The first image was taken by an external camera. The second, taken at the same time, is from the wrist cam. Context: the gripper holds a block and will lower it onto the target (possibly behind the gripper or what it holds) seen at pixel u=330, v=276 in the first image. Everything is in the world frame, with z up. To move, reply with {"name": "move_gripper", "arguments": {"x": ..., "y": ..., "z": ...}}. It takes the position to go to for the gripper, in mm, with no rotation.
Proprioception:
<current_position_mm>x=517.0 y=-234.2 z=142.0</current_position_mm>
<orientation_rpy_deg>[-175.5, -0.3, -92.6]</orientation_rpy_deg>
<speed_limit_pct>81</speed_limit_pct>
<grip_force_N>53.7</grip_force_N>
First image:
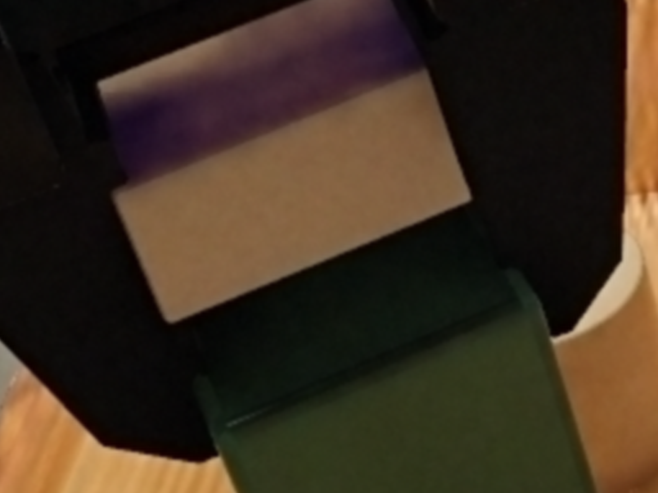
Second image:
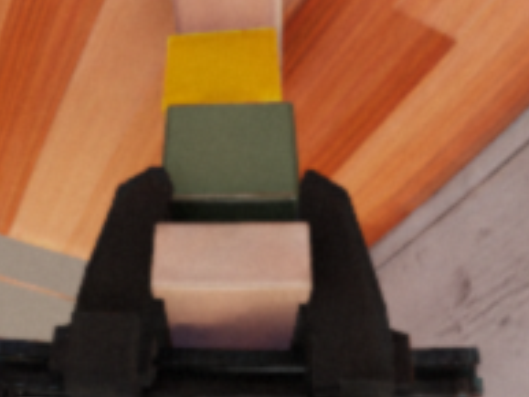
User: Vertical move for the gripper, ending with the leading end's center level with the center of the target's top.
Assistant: {"name": "move_gripper", "arguments": {"x": 517.0, "y": -234.2, "z": 133.5}}

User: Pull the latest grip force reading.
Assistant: 53.7 N

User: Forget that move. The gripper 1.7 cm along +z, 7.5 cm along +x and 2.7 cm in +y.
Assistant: {"name": "move_gripper", "arguments": {"x": 592.0, "y": -207.2, "z": 159.0}}
